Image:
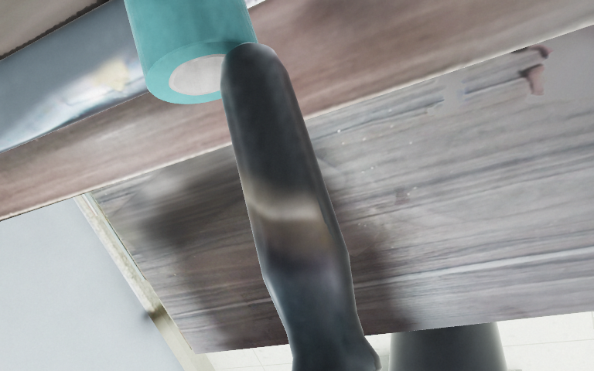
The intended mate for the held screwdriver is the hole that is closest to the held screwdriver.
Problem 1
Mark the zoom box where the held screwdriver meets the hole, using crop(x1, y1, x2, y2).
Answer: crop(110, 0, 420, 310)
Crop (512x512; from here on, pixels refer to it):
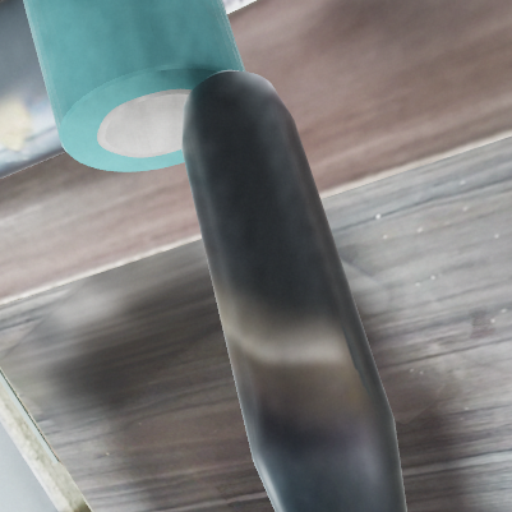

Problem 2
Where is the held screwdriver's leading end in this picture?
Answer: (224, 87)

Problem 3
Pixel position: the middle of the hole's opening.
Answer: (161, 125)

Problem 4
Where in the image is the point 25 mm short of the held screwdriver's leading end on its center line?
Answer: (257, 203)

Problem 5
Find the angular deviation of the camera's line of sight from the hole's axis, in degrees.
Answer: 62

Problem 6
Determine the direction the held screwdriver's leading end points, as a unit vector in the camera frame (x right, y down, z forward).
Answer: [-0.26, -0.86, 0.44]

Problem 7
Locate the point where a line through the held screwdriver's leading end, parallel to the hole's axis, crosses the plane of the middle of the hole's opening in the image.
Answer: (220, 74)

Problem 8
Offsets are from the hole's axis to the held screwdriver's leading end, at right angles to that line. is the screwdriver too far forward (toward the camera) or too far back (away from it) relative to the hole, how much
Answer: too far forward, 11.6 mm

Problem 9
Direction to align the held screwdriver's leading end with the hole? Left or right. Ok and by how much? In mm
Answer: 12.9 mm left

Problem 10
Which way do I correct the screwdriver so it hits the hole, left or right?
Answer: left

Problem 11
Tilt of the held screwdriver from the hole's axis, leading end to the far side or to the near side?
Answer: far side

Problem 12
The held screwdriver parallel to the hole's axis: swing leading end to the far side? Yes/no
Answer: no

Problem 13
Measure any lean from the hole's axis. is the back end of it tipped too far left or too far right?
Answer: left

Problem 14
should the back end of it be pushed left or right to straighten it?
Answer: right
